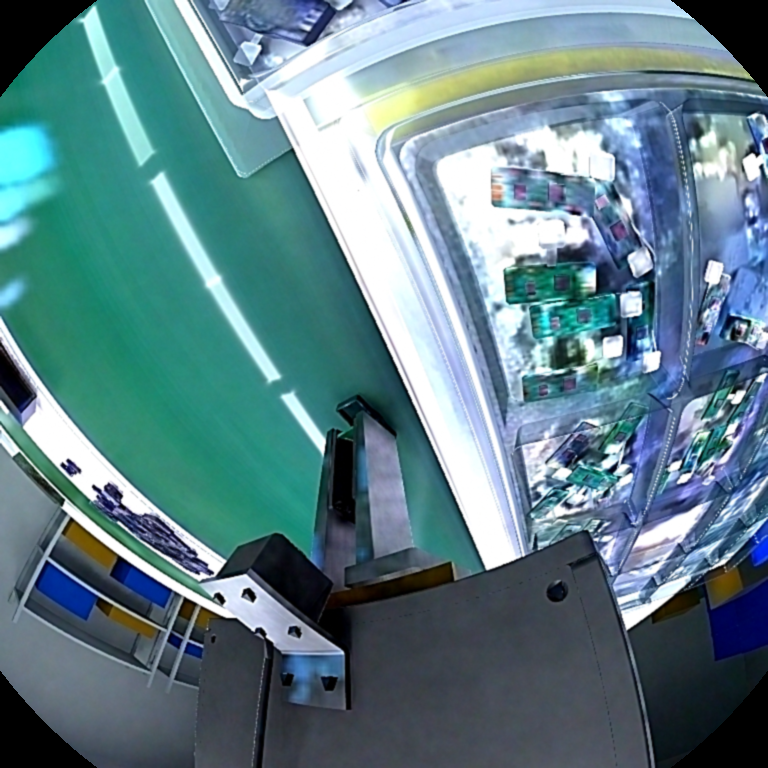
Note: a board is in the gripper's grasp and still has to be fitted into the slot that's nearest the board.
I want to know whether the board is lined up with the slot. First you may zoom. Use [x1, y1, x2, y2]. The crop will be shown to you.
[290, 370, 410, 490]
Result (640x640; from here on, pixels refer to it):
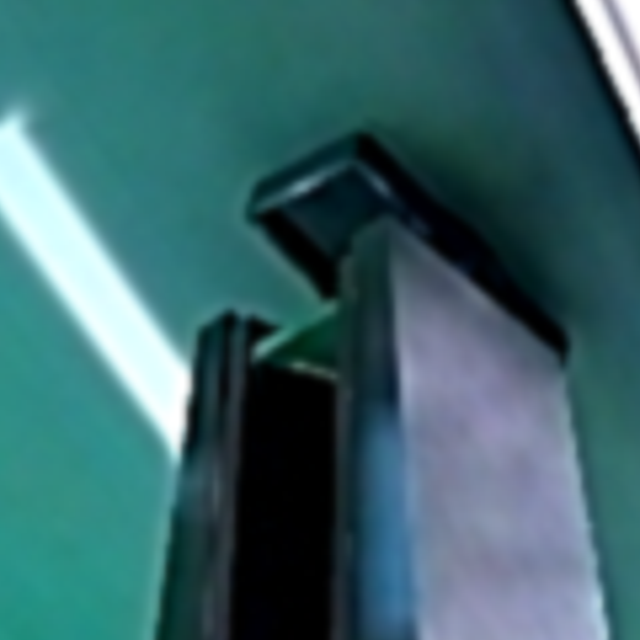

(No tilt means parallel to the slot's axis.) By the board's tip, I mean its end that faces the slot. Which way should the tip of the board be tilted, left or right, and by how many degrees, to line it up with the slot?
Right, 28 degrees

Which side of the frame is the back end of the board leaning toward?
Right

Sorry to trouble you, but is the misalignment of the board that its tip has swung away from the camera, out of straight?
No

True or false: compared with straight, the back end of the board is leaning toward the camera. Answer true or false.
false

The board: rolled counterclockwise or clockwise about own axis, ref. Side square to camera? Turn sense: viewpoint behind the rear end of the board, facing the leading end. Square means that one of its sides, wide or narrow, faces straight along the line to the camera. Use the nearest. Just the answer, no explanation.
counterclockwise

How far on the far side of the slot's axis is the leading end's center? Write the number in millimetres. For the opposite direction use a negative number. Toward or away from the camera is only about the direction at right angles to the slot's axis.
-0.3

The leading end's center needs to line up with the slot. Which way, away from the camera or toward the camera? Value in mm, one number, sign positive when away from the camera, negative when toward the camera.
0.3

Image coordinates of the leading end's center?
[390, 354]

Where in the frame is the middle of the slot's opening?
[407, 294]

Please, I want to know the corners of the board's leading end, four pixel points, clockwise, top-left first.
[246, 350], [338, 294], [520, 357], [434, 404]

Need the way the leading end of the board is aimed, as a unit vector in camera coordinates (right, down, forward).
[-0.28, -0.81, 0.52]

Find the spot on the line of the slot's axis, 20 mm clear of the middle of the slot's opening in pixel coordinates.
[362, 453]

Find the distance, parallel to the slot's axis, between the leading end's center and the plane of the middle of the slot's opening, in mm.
8.2 mm

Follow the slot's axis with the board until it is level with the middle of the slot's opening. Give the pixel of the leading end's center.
[407, 292]
